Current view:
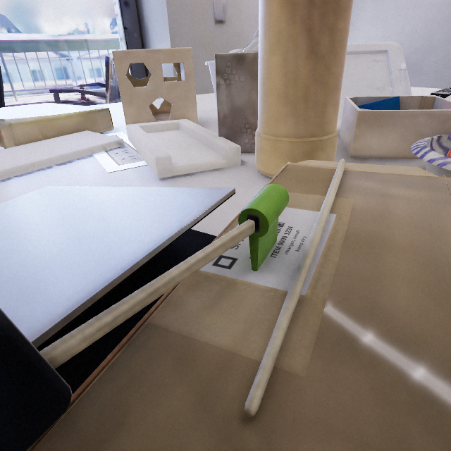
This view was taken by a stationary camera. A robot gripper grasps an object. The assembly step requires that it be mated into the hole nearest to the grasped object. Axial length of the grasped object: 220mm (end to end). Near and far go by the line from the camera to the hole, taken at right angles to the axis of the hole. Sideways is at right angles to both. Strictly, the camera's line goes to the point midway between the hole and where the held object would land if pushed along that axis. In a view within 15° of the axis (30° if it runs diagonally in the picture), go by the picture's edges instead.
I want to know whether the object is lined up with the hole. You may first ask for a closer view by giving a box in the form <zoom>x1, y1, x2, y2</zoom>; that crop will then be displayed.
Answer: <zoom>180, 190, 280, 290</zoom>
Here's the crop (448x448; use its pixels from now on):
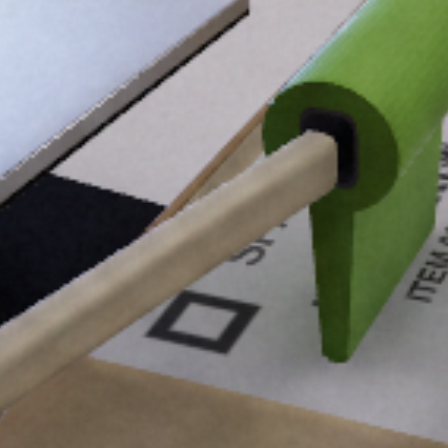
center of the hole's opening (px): (329, 148)
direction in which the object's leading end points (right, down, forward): [0.62, -0.36, 0.69]
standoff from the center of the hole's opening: 1.9 mm
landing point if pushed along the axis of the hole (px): (330, 149)
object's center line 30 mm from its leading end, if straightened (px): (168, 343)
